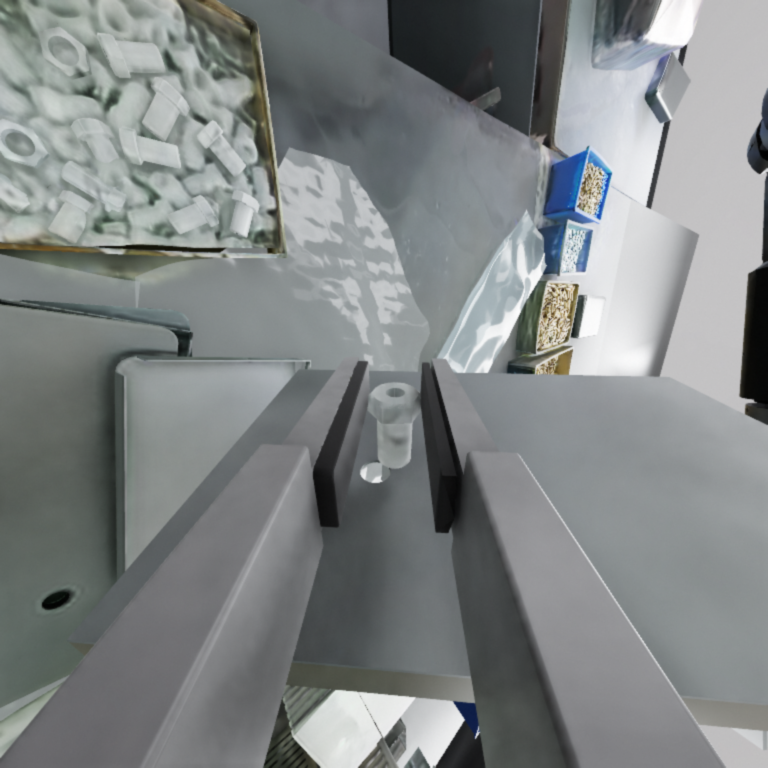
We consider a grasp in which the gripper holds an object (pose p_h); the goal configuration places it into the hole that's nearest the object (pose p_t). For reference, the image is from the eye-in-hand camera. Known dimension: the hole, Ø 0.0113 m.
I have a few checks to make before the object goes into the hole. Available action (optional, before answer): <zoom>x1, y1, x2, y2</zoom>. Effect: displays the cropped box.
<zoom>290, 340, 500, 550</zoom>
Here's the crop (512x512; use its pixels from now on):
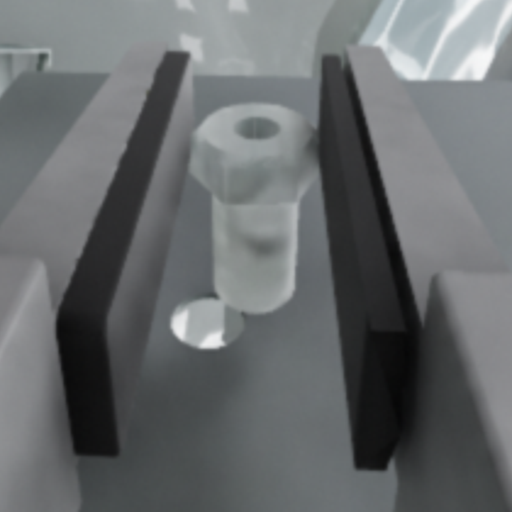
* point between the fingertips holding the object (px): [255, 97]
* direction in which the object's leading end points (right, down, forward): [0.00, 0.89, 0.45]
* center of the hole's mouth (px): [208, 320]

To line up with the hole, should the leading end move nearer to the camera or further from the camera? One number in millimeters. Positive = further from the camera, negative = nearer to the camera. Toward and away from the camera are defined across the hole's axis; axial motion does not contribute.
5.6
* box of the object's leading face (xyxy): [214, 261, 293, 316]
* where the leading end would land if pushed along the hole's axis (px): [253, 348]
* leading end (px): [254, 287]
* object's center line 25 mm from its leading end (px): [256, 128]
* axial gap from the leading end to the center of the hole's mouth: 11.4 mm
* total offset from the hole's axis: 8.7 mm
